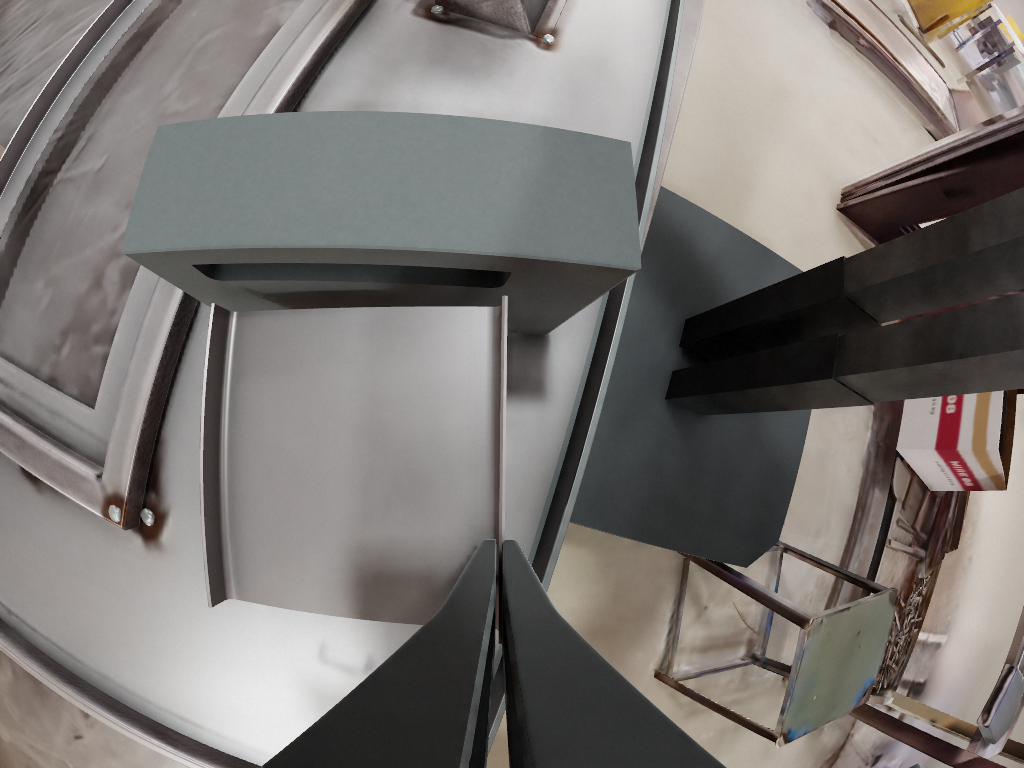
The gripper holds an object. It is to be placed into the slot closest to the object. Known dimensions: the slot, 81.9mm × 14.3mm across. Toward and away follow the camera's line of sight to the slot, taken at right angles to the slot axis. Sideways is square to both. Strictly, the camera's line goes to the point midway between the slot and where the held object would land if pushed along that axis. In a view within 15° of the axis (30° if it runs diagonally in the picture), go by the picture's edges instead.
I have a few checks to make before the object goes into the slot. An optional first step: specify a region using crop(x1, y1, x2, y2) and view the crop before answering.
crop(120, 228, 660, 768)
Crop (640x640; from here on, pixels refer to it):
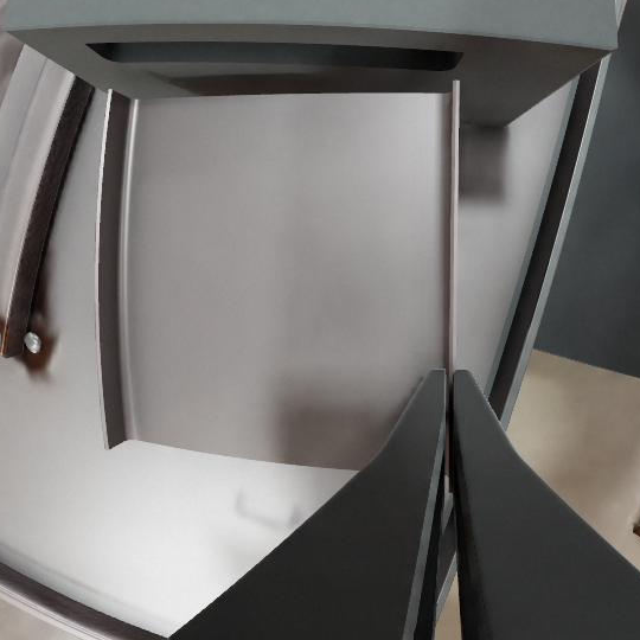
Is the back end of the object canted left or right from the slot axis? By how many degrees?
0°
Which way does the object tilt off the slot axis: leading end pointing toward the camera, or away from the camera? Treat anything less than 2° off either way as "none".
none
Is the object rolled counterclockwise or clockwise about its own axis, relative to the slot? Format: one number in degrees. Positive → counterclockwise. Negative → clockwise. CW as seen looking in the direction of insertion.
+10
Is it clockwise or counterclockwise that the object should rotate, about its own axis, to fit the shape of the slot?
clockwise
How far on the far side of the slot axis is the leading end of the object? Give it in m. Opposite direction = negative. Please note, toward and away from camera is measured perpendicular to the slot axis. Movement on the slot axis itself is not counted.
0.000
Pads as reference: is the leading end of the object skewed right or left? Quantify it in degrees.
0°
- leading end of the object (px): (272, 88)
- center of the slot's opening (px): (268, 53)
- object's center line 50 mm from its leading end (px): (262, 331)
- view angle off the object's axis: 74°
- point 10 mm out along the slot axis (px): (263, 99)
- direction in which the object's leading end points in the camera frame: [0.01, -0.99, 0.11]
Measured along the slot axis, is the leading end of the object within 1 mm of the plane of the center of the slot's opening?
no
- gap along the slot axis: 0.008 m
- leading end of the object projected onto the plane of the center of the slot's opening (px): (275, 54)
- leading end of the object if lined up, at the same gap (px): (264, 88)
